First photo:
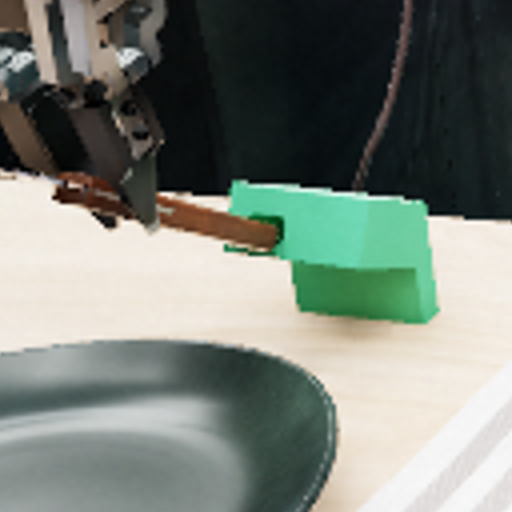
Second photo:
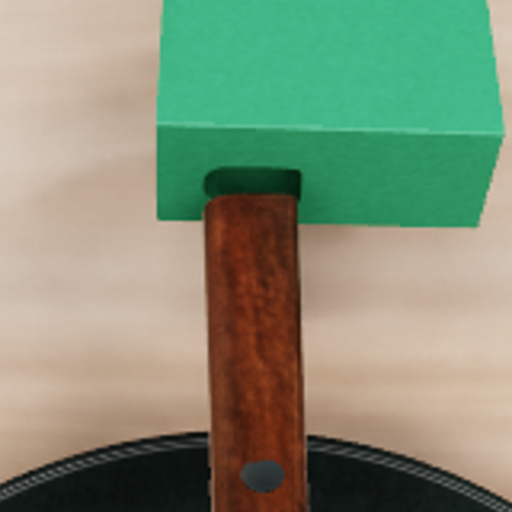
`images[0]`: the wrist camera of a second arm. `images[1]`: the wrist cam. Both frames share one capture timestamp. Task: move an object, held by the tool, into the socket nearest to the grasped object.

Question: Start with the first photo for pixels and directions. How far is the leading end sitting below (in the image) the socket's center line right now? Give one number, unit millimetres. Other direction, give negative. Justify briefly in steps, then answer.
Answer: Leading end at [257, 236], socket at [264, 228]
Gap along the axis ≈ 2.7 mm
Pushed straight in, it lands at [262, 237]
Its miss has a component of 8.3 px down in the image
Scale that way ≈ 2.46 px/mm
Offset = 8.3 / 2.46 = 3.4 mm
Final answer: 3.4

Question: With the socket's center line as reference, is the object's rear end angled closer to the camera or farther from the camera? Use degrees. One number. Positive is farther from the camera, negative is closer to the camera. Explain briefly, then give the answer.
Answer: Leading end at [257, 236]
50 mm back along its center line: [172, 215]
If it were straight, that would be at [165, 235]
The difference has a component of 3.7 px closer to the camera
At about 2.51 px/mm, that's 3.7 / 2.51 = 1.5 mm
Its rear end leans asin(1.5 / 50) = 2° that way, so its leading end points farther from the camera
Final answer: -2

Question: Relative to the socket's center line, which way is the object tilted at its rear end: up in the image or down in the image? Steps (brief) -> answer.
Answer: Leading end at [257, 236]
50 mm back along its center line: [172, 215]
If it were straight, that would be at [165, 235]
The difference has a component of 20.7 px up in the image
At about 2.72 px/mm, that's 20.7 / 2.72 = 7.6 mm
Its rear end leans asin(7.6 / 50) = 9° that way, so its leading end points down in the image
Final answer: Up

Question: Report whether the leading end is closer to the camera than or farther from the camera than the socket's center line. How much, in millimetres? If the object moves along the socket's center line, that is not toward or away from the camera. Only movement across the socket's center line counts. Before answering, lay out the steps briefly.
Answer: The first photo: leading end at [257, 236], socket at [264, 228]
The second photo: leading end at [250, 210], socket at [252, 186]
Let g be the gap along the axis, d the offset away from the first photo's camera, and s the offset downward in the first photo
s ≈ 3.4 mm
In the first photo it looks 2.1 mm out along the axis: 0.59 g + 0.81 d = 2.1
In the second photo it looks 4.2 mm out along the axis: 0.81 g + 0.03 d + 0.59 s = 4.2
Solving: g = 2.7 mm, d = 0.6 mm
Final answer: 0.6 mm farther
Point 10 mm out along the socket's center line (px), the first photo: [247, 228]
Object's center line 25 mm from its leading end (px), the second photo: [253, 315]
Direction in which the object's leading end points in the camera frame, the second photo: [-0.03, -0.70, 0.72]
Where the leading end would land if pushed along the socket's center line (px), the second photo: [250, 197]

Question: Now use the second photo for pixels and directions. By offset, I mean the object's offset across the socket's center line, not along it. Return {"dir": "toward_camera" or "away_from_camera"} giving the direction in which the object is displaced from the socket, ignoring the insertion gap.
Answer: {"dir": "away_from_camera"}

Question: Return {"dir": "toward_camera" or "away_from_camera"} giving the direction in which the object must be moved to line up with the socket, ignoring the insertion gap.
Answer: {"dir": "toward_camera"}
